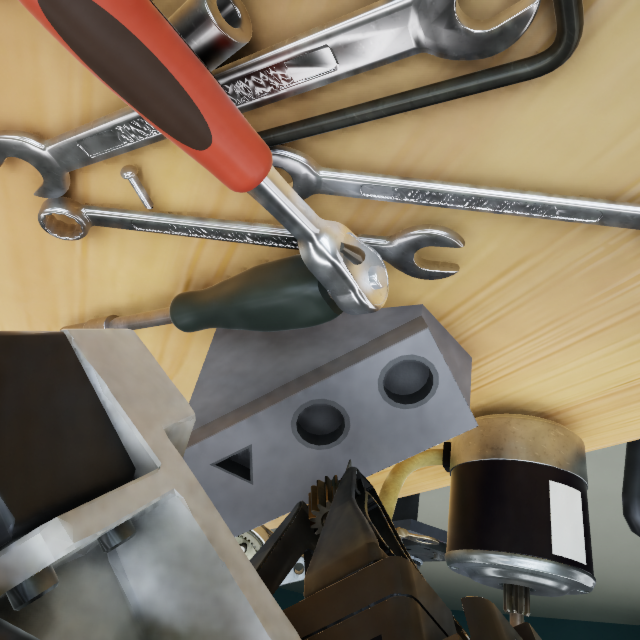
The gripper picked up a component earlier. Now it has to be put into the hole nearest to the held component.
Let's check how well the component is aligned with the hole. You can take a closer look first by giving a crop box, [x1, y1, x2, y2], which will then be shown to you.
[230, 350, 420, 540]
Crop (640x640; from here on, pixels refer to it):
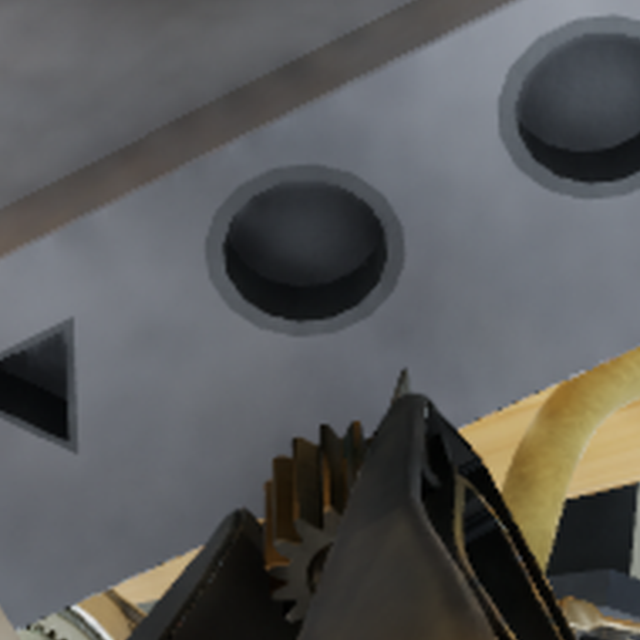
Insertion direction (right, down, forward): [-0.02, -0.36, 0.93]
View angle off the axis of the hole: 33°
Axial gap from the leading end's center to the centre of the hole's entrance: 28.5 mm
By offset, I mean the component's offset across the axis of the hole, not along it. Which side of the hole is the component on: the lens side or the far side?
the far side
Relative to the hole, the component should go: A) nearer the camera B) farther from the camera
A
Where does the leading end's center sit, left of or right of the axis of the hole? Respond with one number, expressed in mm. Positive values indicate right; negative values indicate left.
3.7
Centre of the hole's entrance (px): (305,252)
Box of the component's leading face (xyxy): [264, 419, 431, 552]
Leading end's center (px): (348,487)
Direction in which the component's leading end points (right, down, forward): [-0.03, -0.38, 0.93]
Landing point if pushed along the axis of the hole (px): (338,332)
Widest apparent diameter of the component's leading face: 167 px
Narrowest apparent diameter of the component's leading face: 132 px
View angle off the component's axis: 42°
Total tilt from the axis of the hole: 1°
